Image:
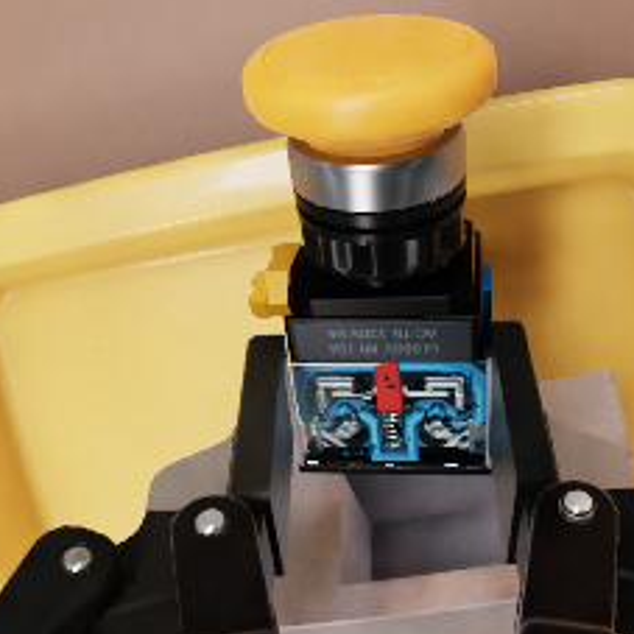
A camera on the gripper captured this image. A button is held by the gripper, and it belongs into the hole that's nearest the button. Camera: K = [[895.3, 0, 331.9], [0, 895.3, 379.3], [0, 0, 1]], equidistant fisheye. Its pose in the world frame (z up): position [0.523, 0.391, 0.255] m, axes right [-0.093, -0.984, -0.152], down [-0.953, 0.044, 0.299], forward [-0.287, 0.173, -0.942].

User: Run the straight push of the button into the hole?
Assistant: Not yet. Tilt the button's back end 13° left and 8° closer to the camera, pivoting on its leading end. Turn it 5° counterclockwise, as seen from its back end. Move the button 3 mm left and 3 mm closer to the camera. Then slide it straight in.

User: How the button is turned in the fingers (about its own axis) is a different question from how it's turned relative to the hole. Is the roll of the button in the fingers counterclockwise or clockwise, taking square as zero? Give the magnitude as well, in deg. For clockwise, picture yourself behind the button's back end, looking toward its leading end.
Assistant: 7° clockwise

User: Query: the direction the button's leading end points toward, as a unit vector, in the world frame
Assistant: [-0.92, 0.04, -0.39]

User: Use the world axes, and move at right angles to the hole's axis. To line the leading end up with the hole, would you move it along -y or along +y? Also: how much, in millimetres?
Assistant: 2 mm +y

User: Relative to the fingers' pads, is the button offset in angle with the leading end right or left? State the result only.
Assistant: right

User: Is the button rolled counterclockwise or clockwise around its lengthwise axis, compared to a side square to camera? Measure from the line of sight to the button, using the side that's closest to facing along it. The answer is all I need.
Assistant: clockwise

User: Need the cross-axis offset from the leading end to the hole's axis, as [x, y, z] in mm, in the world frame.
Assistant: [-2.1, 1.6, 2.6]

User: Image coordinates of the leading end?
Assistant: (400, 424)

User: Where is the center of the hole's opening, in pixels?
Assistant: (423, 513)

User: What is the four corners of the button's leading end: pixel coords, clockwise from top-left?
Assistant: (320, 378), (491, 379), (491, 476), (300, 473)

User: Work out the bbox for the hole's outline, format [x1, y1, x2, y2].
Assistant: [339, 442, 516, 586]

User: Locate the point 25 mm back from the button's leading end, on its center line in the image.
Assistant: (392, 322)

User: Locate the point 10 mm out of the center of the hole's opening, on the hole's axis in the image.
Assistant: (414, 490)

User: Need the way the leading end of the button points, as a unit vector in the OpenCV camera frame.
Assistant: [0.11, 0.76, 0.64]

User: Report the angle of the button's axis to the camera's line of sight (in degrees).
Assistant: 47

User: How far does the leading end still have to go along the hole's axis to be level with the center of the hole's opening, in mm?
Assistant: 30 mm

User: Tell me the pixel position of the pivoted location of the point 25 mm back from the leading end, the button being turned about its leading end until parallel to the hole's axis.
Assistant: (367, 344)

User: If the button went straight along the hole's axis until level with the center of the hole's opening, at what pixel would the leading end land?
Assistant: (431, 499)

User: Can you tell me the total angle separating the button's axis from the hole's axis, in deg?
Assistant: 15

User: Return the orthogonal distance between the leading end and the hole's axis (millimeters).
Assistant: 4
